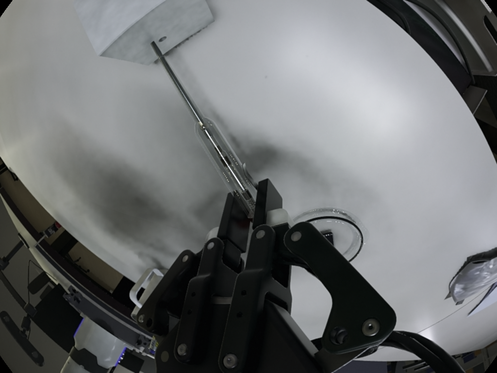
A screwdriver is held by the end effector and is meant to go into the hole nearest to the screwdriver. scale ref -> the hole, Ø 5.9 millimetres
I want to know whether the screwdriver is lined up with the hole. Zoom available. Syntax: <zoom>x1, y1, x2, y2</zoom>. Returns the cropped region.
<zoom>110, 0, 210, 100</zoom>
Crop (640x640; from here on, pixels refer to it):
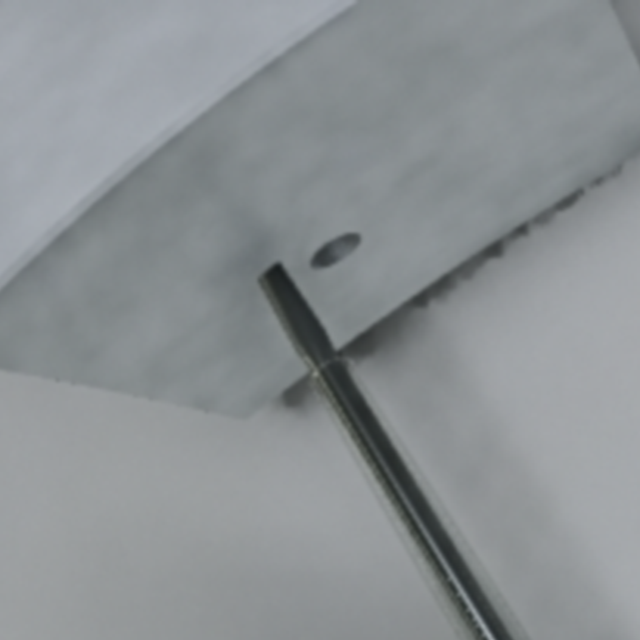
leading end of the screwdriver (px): [268, 270]
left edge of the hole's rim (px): [310, 266]
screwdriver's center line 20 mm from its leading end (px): [359, 420]
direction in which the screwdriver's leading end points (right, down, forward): [-0.49, -0.80, -0.35]
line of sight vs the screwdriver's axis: 62°
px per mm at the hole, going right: 10.0
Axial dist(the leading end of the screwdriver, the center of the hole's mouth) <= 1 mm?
yes
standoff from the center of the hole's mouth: 0.7 mm
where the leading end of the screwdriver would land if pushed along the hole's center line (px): [265, 265]
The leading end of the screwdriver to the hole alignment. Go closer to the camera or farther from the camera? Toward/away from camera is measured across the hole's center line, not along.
farther
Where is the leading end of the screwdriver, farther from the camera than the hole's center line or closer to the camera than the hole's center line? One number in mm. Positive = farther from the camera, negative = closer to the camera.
-6.2
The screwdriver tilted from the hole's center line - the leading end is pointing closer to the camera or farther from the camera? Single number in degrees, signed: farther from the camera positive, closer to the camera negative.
+2
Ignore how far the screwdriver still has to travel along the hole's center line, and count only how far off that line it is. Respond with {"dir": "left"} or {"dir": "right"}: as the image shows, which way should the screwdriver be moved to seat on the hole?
{"dir": "right"}
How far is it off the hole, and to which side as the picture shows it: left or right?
6.6 mm to the left
